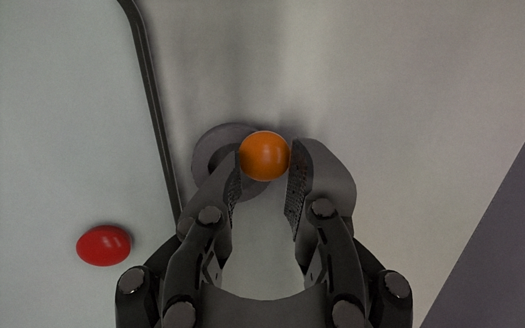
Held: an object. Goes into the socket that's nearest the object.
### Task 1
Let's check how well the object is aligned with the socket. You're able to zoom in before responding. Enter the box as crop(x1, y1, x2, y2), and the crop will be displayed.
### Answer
crop(200, 40, 370, 210)
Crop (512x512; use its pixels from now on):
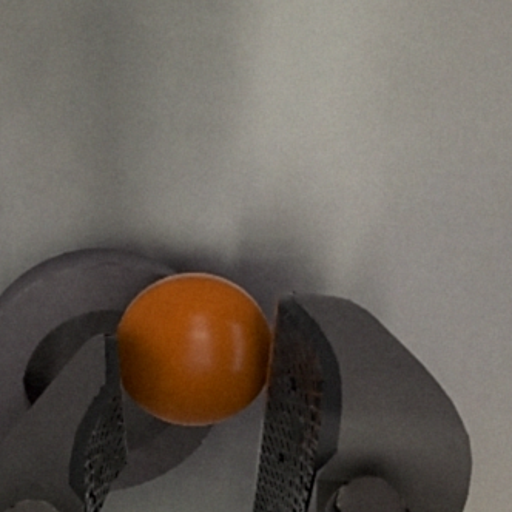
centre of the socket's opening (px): x=107, y=387
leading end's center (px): x=193, y=342
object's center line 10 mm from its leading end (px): x=193, y=363
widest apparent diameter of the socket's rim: 164 px
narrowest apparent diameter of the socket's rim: 145 px
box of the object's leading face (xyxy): [119, 271, 267, 408]
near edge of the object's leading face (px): x=169, y=274
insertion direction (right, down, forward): [-0.22, -0.42, 0.88]
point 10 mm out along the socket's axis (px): x=112, y=409
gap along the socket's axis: 6.2 mm
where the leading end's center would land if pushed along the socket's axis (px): x=186, y=331

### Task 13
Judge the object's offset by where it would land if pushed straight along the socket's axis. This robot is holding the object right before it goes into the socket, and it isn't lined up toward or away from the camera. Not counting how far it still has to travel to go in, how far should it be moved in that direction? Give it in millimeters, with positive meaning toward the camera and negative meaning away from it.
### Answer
-4.9 mm

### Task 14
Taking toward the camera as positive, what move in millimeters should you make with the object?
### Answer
-4.9 mm

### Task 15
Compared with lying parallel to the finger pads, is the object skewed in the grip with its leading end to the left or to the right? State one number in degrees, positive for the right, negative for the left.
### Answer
0

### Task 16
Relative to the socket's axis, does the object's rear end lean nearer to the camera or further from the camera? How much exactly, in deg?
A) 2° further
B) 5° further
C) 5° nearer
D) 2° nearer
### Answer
C

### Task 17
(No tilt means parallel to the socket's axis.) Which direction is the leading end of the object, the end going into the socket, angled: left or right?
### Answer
right
